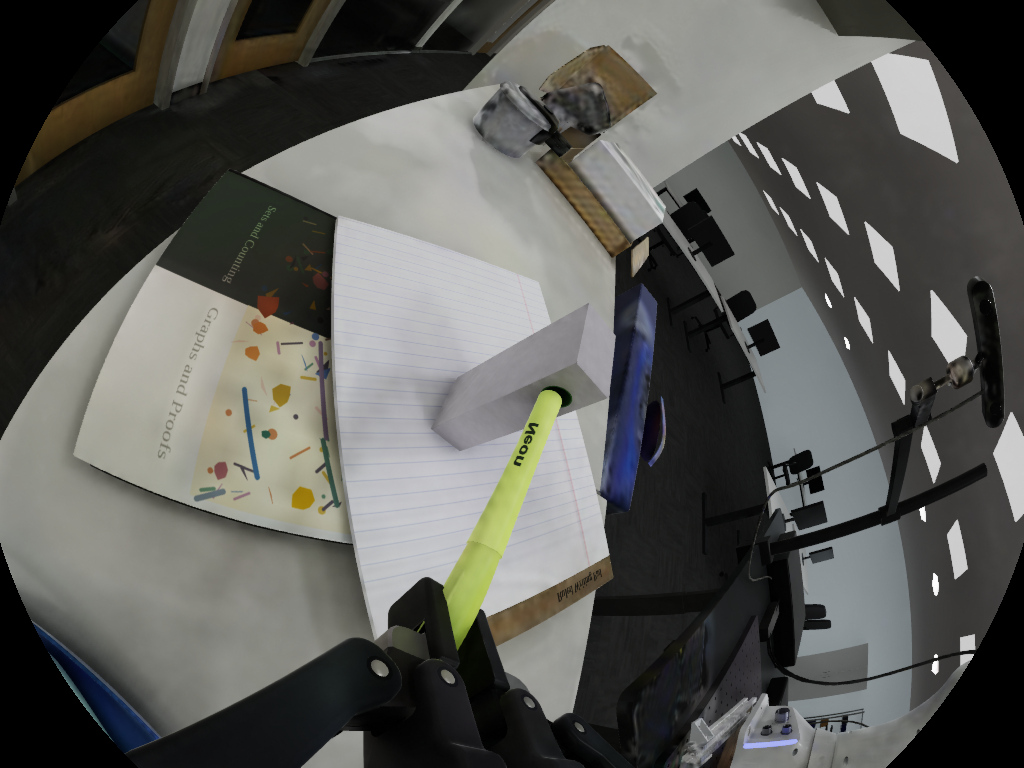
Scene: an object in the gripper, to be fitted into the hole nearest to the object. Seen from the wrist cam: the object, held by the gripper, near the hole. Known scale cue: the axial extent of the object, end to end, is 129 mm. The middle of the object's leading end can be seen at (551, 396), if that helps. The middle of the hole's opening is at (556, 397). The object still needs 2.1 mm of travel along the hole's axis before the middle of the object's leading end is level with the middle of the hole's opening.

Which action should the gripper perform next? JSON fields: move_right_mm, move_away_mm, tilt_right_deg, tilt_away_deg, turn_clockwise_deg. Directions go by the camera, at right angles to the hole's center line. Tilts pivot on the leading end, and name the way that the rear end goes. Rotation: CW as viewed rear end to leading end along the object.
{"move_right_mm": 2.1, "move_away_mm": 2.0, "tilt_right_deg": 6, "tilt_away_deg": 1, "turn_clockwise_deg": 0}

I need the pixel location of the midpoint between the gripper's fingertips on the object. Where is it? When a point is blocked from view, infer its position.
(434, 611)

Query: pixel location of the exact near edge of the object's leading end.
(553, 388)

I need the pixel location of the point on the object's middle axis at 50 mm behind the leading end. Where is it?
(510, 488)

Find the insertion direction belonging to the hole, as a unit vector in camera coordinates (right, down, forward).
[0.27, -0.70, 0.66]

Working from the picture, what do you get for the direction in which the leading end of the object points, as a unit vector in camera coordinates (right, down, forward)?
[0.37, -0.66, 0.65]

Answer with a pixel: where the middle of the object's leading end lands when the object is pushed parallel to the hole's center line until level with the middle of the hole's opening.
(552, 393)
